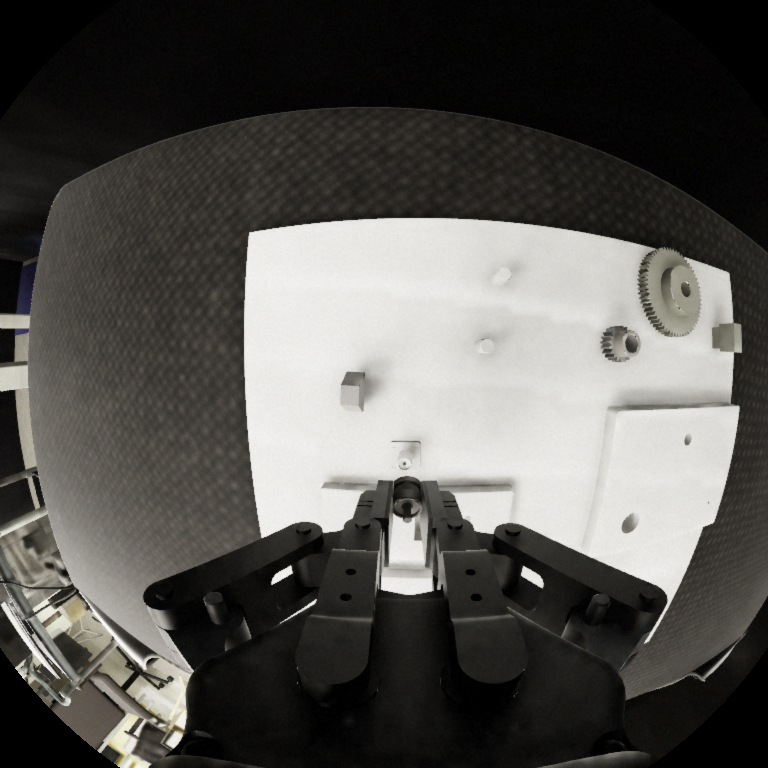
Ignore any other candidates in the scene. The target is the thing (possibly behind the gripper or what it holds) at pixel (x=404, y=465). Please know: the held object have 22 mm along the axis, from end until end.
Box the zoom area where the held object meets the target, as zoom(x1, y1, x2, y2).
zoom(350, 450, 450, 550)
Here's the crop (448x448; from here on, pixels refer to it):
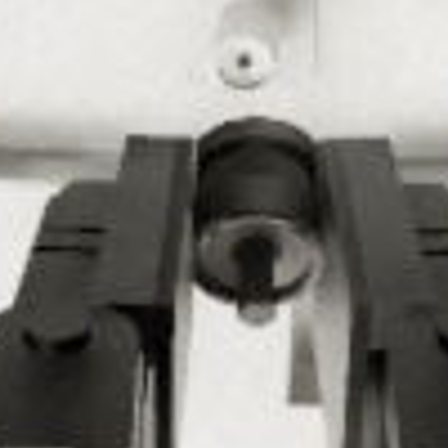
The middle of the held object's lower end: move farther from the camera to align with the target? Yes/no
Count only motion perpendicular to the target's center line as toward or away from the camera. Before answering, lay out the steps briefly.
Leading end at (255, 167), target at (243, 67)
Gap along the axis ≈ 23.7 mm
Pushed straight on, it lands at (259, 88)
Its miss has a component of 19.7 px farther from the camera
Scale that way ≈ 7.72 px/mm
Offset = 19.7 / 7.72 = 2.6 mm
=> no
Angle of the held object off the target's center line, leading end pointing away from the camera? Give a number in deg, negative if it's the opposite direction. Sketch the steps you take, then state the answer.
If it were straight, the held object would be seen about 24° from end-on
It's seen about 40° from end-on
Its tail end leans 40 - 24 = 16° farther from the camera, so its leading end points closer to the camera
=> -16
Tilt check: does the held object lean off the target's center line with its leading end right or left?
left
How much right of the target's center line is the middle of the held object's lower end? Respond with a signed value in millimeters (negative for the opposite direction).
2.0
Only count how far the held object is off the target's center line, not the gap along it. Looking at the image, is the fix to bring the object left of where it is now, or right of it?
The fix is to bring it left.
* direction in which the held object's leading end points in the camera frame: [0.05, -0.36, 0.93]
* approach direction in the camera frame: [0.09, -0.10, 0.99]
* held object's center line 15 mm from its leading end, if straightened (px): (251, 230)
